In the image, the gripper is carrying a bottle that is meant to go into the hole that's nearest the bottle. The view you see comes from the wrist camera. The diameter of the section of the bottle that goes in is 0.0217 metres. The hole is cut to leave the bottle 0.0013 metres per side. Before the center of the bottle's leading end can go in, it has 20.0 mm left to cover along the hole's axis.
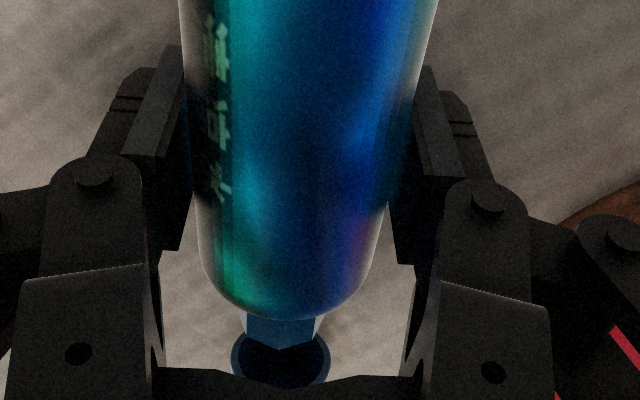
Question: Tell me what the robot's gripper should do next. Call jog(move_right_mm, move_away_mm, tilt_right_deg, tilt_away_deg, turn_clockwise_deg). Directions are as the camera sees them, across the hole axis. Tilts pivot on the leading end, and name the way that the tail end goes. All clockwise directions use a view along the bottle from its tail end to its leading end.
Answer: jog(1.0, 2.3, 0, 11, 0)
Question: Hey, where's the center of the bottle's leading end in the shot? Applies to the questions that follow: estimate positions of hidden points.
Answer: (281, 310)
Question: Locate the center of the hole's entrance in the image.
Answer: (281, 355)
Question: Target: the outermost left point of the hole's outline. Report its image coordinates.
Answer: (237, 352)
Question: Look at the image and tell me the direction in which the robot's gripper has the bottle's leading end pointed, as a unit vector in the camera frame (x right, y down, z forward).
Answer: [-0.10, 0.72, 0.68]
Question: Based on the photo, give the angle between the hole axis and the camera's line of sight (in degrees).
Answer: 40.9 degrees
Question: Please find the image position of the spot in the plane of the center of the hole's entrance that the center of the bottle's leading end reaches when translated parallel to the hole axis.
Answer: (277, 362)
